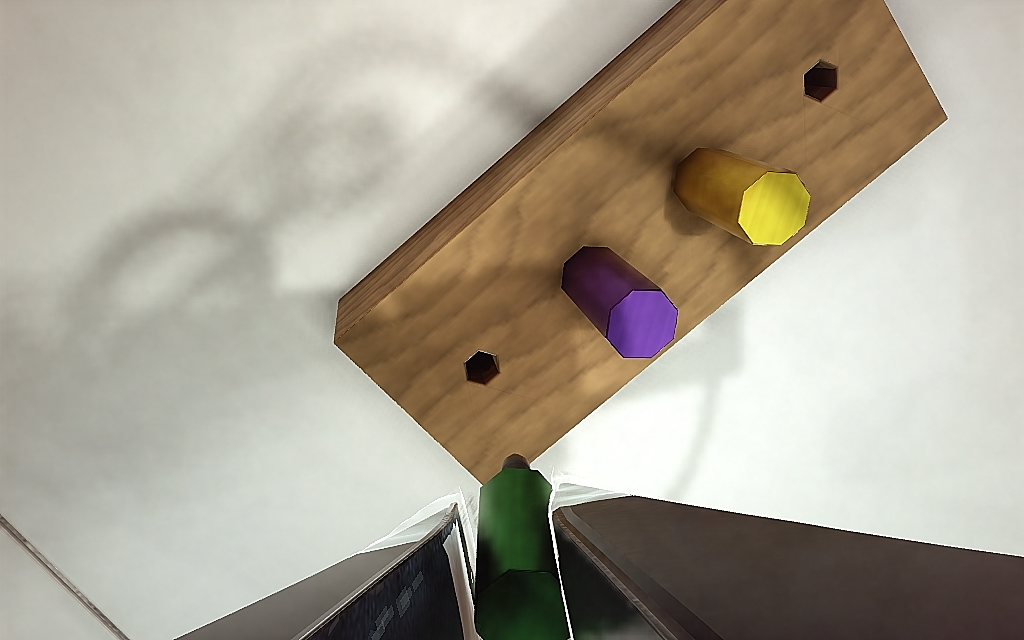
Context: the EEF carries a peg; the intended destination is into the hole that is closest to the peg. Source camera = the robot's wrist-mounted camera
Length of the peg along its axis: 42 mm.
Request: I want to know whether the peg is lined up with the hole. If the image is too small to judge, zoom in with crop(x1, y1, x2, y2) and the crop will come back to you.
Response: crop(370, 270, 730, 630)
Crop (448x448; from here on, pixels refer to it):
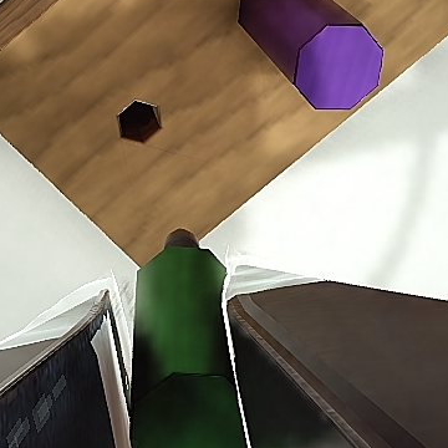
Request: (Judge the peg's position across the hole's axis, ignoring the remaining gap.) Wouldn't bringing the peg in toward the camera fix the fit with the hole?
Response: Yes
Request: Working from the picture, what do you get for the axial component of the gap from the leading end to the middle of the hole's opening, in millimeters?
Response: 22
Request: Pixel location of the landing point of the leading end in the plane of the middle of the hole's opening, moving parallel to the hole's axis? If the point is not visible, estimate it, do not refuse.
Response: [155, 162]
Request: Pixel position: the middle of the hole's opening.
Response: [139, 122]
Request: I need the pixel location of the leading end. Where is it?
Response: [180, 233]
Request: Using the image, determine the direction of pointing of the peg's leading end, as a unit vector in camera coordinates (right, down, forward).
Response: [-0.02, -0.23, 0.97]
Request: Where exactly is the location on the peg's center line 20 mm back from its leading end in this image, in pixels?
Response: [185, 308]
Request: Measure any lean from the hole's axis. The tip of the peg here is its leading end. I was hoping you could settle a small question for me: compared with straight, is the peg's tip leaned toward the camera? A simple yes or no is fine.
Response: No
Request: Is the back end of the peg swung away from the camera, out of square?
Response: No
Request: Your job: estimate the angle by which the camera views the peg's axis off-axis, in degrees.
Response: 23.6
